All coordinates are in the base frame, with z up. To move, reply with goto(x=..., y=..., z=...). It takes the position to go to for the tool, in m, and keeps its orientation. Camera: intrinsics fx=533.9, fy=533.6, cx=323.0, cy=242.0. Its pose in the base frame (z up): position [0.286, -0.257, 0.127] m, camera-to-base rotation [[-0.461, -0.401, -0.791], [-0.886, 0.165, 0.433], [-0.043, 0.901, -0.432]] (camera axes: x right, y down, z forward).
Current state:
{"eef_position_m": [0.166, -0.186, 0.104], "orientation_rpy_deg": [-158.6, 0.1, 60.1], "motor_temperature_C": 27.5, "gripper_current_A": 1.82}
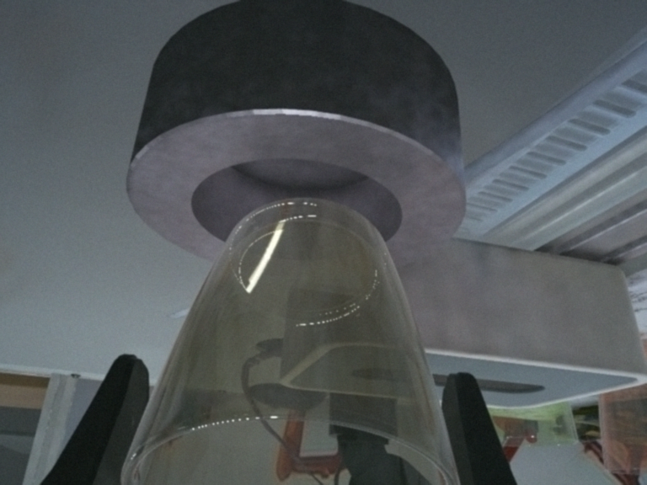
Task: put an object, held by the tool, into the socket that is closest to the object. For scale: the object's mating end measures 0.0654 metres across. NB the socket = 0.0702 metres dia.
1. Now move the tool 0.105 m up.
goto(x=0.166, y=-0.186, z=0.209)
